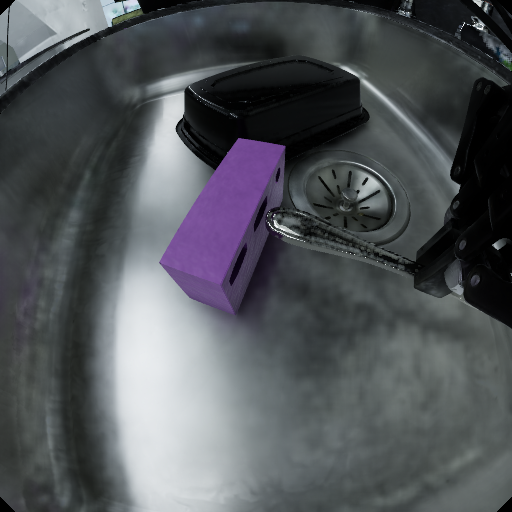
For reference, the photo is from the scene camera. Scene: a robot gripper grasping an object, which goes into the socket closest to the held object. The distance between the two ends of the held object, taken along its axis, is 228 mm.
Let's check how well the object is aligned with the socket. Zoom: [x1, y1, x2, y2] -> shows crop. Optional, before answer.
[210, 140, 400, 330]
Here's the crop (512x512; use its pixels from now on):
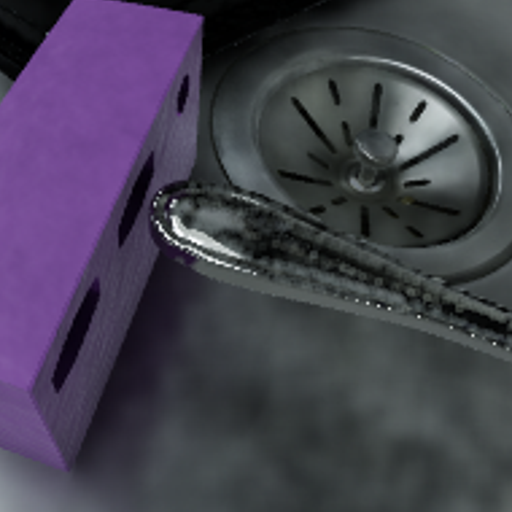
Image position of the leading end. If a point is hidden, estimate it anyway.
[151, 206]
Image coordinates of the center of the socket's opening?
[137, 198]
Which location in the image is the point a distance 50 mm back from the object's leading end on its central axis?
[382, 286]
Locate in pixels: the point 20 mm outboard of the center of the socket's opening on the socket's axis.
[230, 222]
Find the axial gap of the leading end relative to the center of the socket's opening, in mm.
3.4 mm
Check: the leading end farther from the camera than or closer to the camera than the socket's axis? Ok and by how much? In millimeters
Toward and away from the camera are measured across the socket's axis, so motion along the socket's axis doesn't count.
Unclear from this view: somewhere between 6.0 mm closer and 5.0 mm farther. A closer look or another angle would help.
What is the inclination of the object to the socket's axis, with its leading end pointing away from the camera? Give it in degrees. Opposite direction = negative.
+1
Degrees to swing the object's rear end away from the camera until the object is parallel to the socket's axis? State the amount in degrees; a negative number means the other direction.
+1
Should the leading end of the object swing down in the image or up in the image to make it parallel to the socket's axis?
Down
